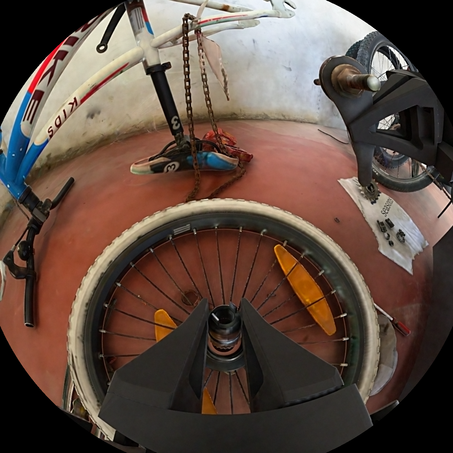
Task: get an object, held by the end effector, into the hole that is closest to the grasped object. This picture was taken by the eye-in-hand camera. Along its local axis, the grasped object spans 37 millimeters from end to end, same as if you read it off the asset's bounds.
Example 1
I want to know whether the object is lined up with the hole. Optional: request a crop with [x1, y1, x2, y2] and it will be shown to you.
[180, 280, 280, 380]
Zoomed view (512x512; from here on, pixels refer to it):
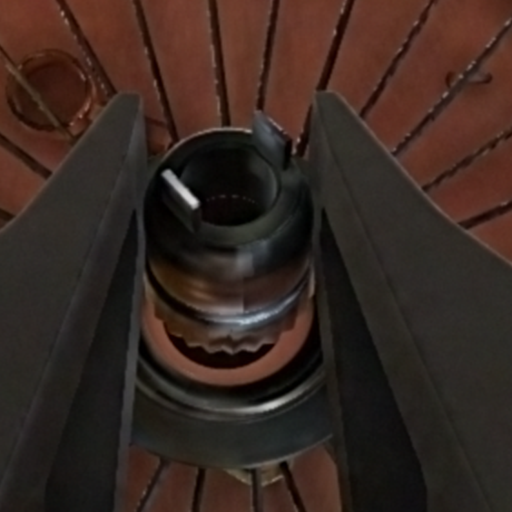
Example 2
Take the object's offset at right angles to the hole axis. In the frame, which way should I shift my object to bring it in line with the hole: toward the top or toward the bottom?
bottom
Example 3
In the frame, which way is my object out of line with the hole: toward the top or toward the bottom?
top
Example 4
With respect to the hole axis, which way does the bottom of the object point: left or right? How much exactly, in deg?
right, 1°
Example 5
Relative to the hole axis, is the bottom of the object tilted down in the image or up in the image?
down
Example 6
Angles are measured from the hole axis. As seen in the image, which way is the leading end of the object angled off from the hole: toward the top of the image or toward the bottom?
bottom
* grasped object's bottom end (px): (229, 288)
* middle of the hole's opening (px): (226, 303)
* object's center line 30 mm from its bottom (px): (227, 187)
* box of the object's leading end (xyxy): [149, 223, 308, 358]
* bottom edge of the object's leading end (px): (228, 358)
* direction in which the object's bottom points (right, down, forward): [0.00, 0.88, 0.48]
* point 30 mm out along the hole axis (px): (229, 295)
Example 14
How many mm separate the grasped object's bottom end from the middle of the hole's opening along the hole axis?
Unclear when looking along the axis: roughly 1 to 16 mm. A look from the side would help.
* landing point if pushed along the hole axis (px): (228, 291)
